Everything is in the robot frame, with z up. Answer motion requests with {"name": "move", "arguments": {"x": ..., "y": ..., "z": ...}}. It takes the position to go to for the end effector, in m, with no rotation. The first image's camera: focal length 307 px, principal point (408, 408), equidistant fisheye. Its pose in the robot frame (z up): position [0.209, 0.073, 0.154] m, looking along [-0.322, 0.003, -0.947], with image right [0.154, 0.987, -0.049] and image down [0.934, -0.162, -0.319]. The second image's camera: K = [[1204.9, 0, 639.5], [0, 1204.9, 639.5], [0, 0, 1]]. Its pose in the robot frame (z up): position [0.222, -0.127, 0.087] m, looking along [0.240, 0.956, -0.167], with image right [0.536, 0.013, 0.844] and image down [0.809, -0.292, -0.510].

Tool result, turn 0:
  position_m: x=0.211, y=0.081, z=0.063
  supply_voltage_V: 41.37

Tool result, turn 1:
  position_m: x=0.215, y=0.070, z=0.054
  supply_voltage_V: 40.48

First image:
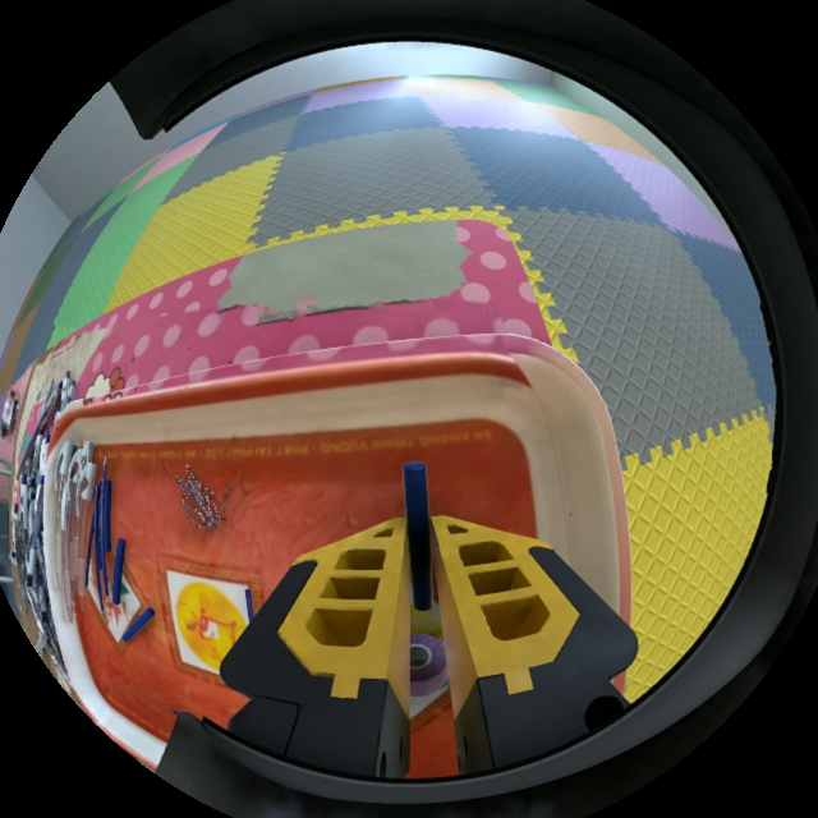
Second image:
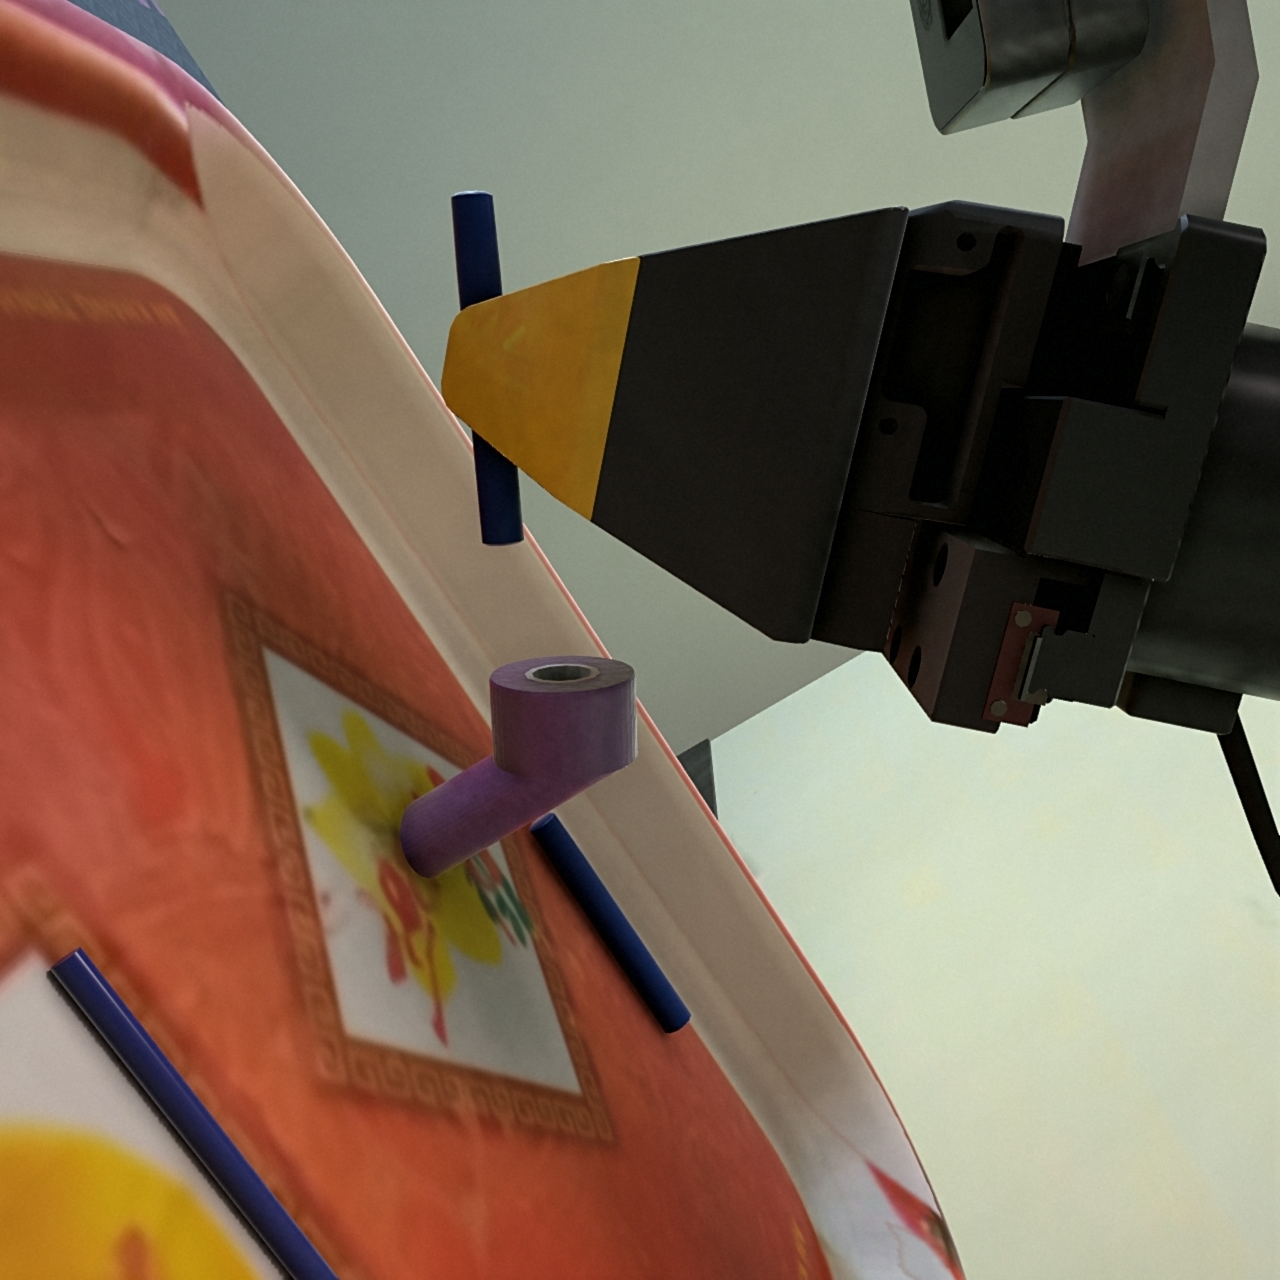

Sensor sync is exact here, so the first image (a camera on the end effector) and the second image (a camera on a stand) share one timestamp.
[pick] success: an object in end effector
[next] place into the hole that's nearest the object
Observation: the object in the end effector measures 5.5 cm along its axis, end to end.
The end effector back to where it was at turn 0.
{"name": "move", "arguments": {"x": 0.211, "y": 0.081, "z": 0.063}}

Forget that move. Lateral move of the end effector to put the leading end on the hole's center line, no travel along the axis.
{"name": "move", "arguments": {"x": 0.220, "y": 0.065, "z": 0.062}}
